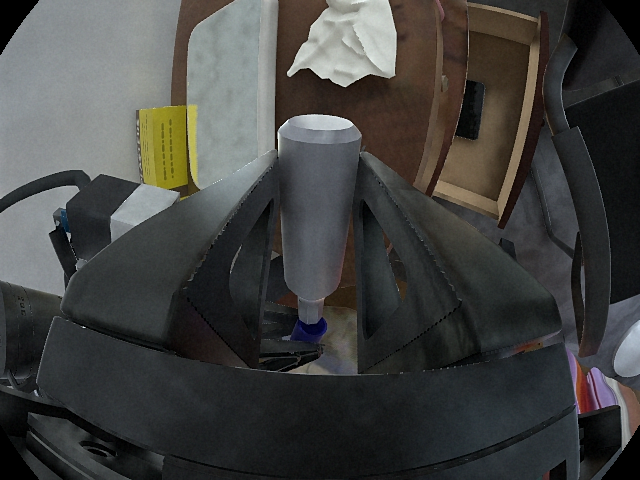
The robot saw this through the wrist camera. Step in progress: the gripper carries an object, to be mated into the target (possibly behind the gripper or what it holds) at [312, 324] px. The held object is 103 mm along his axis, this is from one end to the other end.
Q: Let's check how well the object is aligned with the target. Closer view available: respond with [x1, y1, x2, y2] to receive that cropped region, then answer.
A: [250, 240, 380, 370]
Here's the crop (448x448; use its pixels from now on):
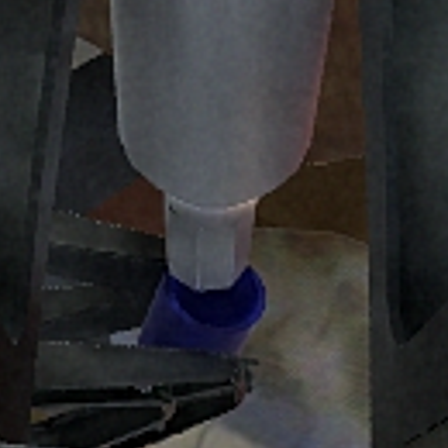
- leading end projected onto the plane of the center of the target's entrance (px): (197, 276)
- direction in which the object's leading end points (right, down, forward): [-0.05, 0.76, 0.65]

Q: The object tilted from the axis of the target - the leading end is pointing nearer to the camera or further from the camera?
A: further

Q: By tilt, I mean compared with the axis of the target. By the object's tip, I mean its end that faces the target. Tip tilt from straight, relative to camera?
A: 10° away from the camera.
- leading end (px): (206, 255)

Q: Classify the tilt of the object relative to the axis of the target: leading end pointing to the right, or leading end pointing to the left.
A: right

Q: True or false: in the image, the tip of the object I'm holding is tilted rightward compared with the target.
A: True
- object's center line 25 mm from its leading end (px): (210, 161)
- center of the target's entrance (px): (215, 289)
